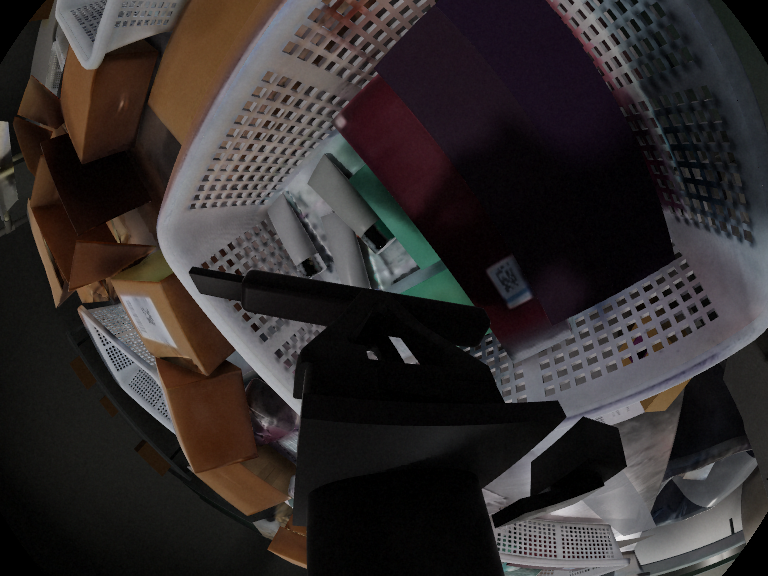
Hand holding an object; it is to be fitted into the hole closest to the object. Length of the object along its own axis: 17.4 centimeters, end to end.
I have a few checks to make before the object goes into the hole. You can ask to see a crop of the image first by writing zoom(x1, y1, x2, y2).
zoom(230, 136, 670, 576)
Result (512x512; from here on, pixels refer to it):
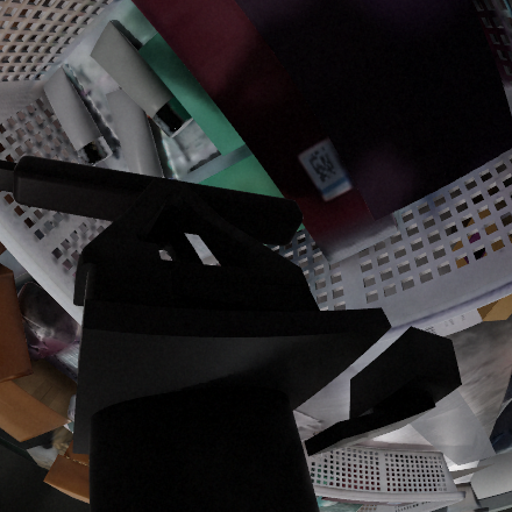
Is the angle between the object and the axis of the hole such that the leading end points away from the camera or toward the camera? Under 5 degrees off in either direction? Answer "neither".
Away
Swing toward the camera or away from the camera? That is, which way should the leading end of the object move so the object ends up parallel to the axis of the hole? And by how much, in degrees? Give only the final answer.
Toward, 15 degrees
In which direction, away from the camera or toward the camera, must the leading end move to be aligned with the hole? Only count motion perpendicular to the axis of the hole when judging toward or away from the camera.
Away
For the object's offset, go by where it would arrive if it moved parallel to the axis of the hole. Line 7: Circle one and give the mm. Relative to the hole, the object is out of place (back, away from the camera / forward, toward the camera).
Forward, toward the camera, 12 mm
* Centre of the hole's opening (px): [476, 247]
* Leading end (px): [294, 224]
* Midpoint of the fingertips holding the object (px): [165, 203]
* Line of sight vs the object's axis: 57 degrees
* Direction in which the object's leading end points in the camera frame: [0.96, 0.17, 0.23]
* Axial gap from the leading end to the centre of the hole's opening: 154 mm
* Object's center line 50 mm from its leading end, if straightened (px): [202, 210]
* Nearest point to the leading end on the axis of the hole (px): [288, 223]
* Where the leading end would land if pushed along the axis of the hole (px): [487, 248]
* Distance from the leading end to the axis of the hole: 12 mm
